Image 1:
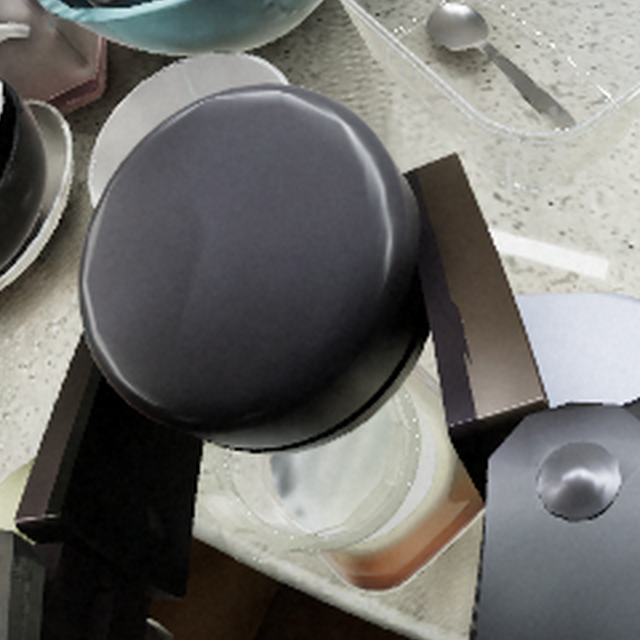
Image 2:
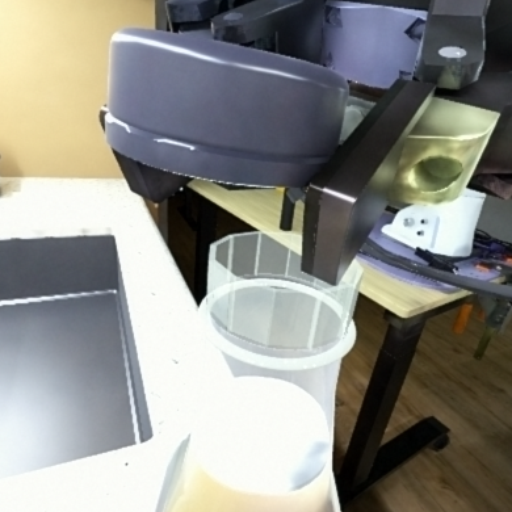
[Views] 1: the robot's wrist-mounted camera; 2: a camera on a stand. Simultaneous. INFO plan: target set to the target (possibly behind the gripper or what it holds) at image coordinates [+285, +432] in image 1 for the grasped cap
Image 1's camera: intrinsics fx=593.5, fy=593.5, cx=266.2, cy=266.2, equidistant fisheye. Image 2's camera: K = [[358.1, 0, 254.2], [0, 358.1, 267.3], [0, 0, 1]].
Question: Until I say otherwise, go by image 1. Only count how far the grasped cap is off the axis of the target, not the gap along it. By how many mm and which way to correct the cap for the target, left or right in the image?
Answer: 5.8 mm left

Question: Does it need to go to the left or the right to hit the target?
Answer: left

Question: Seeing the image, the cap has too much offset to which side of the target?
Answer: The right

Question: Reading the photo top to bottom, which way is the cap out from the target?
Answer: Toward the top

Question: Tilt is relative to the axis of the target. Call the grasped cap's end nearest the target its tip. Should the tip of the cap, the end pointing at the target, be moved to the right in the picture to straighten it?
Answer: No
